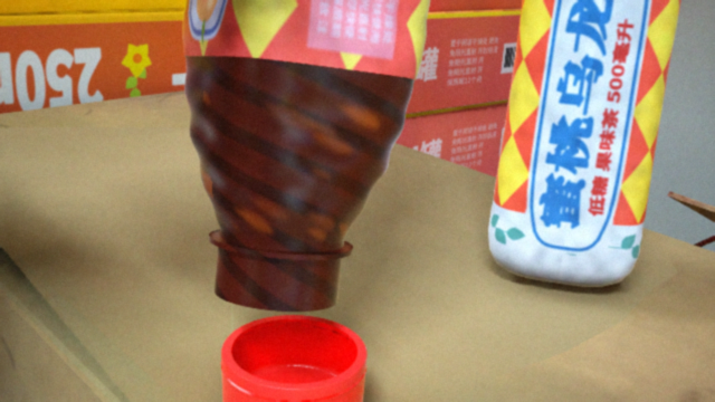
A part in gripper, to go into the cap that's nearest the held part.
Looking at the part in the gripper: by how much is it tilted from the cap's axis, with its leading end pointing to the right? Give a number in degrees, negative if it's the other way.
-4
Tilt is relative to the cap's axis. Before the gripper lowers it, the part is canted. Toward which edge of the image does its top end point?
Right
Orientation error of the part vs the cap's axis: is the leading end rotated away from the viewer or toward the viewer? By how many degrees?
Toward, 13°
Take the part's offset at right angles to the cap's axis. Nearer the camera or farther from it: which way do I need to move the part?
Nearer the camera.
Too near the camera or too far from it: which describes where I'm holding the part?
Too far from it.
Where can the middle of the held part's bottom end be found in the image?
(276, 295)
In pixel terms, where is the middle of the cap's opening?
(294, 349)
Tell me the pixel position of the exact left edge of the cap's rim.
(231, 348)
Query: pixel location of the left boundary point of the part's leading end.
(214, 289)
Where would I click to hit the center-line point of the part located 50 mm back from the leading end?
(293, 113)
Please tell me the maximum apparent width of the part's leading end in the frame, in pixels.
123 px
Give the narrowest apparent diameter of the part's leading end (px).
29 px
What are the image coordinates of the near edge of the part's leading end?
(276, 311)
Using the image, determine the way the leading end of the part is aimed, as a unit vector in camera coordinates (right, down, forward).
[-0.10, 0.99, 0.11]
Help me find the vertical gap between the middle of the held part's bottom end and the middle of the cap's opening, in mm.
13.4 mm
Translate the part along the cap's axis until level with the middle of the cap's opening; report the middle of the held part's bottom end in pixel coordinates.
(275, 338)
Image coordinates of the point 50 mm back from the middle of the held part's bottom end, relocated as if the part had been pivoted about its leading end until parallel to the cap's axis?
(281, 117)
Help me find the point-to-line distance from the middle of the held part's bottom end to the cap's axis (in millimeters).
8.0 mm
